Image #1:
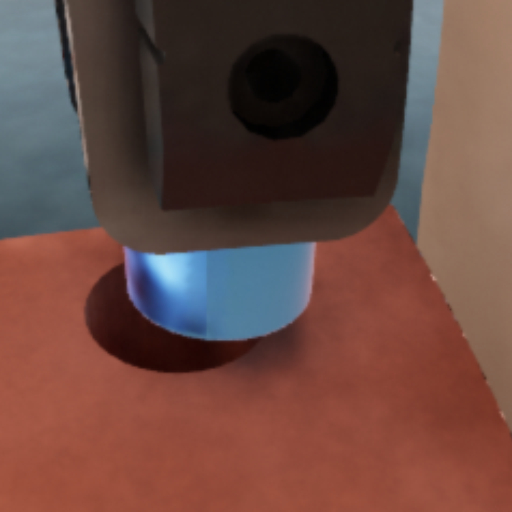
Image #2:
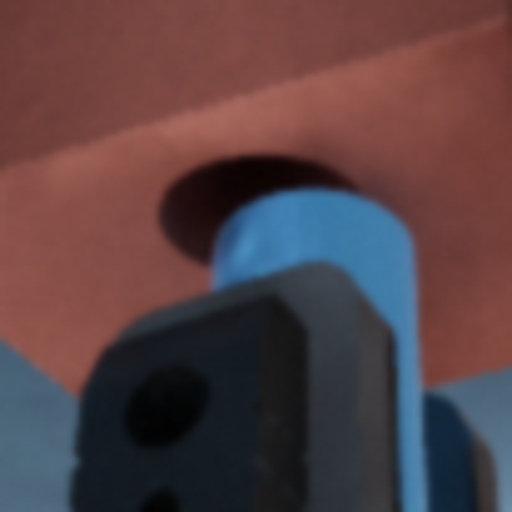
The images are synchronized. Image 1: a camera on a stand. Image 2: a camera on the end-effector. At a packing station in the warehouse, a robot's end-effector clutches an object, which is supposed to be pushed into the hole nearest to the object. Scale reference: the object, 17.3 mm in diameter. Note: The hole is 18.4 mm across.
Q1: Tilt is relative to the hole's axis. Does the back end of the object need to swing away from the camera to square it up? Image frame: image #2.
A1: Yes
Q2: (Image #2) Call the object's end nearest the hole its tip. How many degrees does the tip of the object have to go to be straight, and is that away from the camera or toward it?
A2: 5°, toward the camera
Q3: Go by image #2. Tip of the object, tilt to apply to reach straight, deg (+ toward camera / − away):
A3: 5°
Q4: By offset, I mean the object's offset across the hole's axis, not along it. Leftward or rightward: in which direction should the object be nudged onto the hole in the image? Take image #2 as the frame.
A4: Leftward
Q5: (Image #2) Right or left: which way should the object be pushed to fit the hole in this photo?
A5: It should be pushed to the left.
